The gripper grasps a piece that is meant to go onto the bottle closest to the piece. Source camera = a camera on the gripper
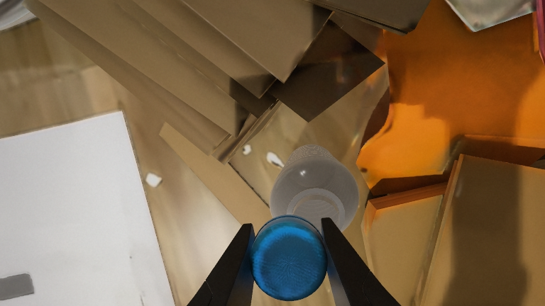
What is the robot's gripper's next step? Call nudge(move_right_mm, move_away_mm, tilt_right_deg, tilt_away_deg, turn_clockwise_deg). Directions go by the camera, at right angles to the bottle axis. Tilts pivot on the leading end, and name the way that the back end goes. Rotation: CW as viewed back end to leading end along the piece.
nudge(14.1, 0.2, -1, 9, 0)
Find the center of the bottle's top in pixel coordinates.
[315, 222]
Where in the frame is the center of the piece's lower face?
[289, 250]
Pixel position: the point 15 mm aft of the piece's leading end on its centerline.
[288, 261]
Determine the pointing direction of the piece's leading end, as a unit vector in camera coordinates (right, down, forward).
[0.07, 0.03, 1.00]
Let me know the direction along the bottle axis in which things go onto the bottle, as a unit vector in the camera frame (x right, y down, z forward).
[0.07, -0.13, 0.99]
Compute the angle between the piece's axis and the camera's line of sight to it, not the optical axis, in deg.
16 degrees
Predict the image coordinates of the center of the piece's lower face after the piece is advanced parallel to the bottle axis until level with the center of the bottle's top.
[289, 224]
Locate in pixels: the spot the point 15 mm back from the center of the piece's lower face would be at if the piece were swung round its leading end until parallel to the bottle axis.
[288, 267]
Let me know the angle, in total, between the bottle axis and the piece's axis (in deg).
9 degrees
